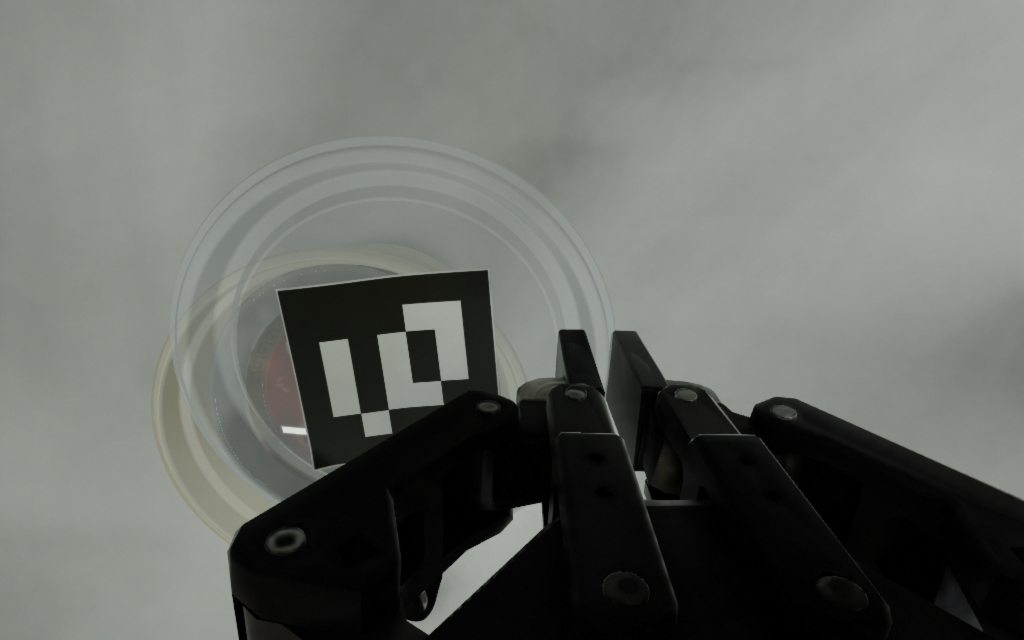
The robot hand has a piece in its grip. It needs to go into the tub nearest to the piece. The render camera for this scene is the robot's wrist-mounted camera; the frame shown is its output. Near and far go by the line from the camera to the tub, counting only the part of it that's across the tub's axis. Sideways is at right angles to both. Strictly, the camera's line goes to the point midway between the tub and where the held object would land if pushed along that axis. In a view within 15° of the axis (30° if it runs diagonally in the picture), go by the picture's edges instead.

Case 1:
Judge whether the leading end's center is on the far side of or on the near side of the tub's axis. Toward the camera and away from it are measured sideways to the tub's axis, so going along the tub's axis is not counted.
near side

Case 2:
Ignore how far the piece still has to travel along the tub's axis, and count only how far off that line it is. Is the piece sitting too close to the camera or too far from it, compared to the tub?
Too close

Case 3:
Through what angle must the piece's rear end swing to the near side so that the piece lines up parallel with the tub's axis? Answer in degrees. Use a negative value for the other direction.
1.3

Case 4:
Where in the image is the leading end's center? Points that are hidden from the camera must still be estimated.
[401, 353]

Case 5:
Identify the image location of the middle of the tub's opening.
[345, 435]

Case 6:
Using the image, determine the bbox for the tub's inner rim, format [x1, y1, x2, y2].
[162, 263, 523, 578]

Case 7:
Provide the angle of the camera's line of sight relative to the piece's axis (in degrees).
25.5

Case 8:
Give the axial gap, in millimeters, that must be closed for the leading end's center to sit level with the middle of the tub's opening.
2.6 mm

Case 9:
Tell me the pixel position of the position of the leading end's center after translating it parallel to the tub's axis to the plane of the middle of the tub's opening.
[402, 350]
